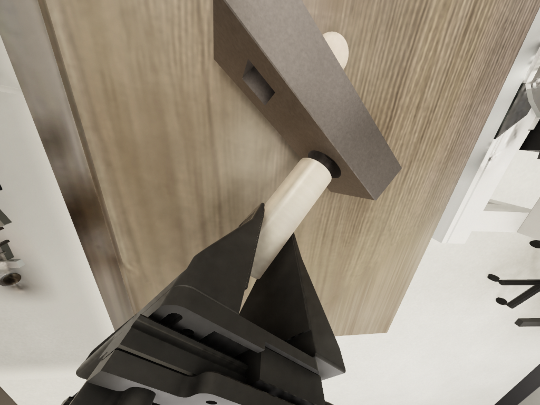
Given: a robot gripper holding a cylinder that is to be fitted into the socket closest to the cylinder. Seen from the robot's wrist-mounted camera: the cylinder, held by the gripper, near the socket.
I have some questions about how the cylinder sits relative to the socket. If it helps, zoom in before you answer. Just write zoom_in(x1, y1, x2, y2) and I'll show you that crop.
zoom_in(220, 90, 410, 280)
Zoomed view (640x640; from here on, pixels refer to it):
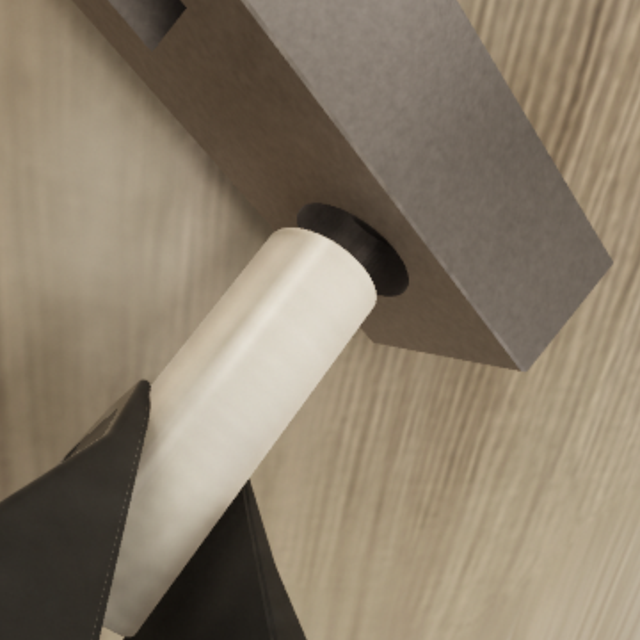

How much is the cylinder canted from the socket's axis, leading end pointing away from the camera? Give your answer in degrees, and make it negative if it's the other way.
7

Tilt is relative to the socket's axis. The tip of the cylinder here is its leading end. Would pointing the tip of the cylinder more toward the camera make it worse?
No

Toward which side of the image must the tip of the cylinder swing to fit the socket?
Right

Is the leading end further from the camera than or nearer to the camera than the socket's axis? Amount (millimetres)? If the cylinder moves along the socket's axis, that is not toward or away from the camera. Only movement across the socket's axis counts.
Nearer, 7.1 mm

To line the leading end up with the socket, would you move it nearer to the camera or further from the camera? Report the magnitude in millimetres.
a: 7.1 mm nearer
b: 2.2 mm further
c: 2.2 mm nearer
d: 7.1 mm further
d
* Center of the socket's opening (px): (349,251)
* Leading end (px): (320,273)
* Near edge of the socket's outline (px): (371,227)
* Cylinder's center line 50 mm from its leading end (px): (192,440)
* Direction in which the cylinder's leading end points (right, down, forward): [0.61, -0.77, 0.19]
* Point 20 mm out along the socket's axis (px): (299,312)
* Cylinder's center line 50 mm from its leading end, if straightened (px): (183,435)
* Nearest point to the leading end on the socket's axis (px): (320,287)
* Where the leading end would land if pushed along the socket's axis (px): (351,236)
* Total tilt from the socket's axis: 7°
